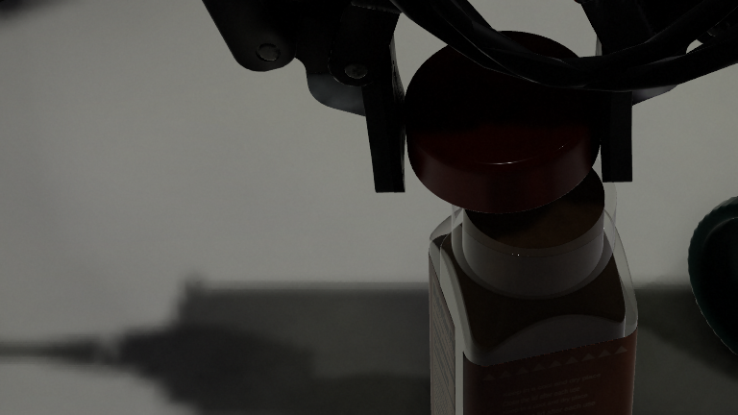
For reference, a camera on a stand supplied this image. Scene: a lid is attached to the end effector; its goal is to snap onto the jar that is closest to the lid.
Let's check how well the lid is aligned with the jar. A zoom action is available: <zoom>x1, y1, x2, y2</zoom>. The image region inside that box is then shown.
<zoom>300, 0, 710, 410</zoom>
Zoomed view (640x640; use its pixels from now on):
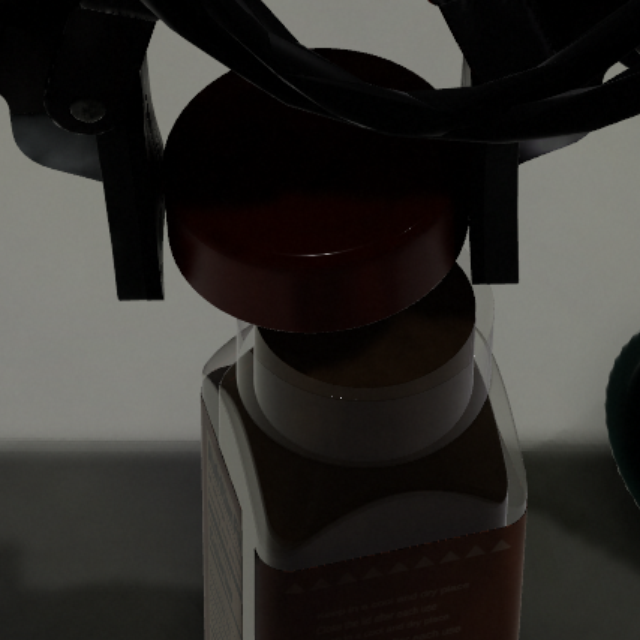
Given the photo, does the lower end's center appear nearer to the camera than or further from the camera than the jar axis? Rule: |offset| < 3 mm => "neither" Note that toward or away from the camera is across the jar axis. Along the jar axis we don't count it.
further
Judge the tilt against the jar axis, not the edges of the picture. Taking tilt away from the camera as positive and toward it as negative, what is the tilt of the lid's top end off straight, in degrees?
-2.4°
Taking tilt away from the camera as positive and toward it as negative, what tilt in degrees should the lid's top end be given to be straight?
+2.4°
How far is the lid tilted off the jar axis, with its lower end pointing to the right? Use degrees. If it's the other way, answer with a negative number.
3.2
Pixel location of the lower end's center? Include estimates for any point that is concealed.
[318, 220]
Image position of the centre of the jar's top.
[365, 305]
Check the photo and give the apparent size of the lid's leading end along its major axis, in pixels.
301
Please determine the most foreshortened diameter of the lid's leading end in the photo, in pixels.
221
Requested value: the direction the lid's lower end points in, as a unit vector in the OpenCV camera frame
[0.09, 0.65, 0.76]
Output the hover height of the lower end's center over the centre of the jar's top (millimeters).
10.7
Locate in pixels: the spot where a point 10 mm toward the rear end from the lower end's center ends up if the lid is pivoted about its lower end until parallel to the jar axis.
[318, 173]
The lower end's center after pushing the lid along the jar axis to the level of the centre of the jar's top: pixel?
[317, 270]
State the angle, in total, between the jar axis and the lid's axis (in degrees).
4.0
